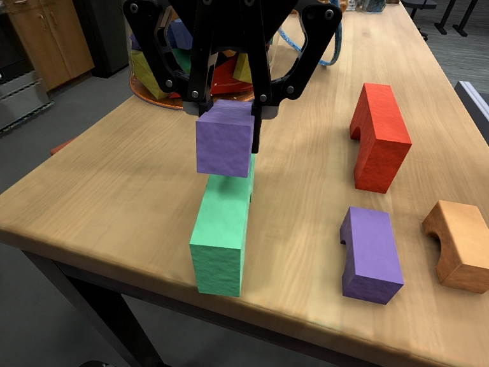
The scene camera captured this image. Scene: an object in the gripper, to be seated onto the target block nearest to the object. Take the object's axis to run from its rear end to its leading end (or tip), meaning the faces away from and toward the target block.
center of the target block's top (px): (230, 175)
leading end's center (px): (229, 155)
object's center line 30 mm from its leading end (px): (231, 120)
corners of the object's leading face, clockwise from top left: (216, 139), (255, 143), (247, 178), (196, 172)
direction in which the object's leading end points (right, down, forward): [-0.06, 0.88, 0.47]
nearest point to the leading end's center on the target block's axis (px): (229, 155)
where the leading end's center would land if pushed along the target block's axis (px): (230, 175)

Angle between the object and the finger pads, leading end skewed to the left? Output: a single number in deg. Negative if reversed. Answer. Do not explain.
+2

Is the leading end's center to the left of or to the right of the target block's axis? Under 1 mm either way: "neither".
neither

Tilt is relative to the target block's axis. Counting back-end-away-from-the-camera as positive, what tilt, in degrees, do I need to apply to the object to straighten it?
-15 degrees

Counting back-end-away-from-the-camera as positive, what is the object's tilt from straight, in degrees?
15 degrees

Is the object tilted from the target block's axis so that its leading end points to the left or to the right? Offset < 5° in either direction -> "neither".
neither

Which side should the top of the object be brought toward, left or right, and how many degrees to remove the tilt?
Left, 3°
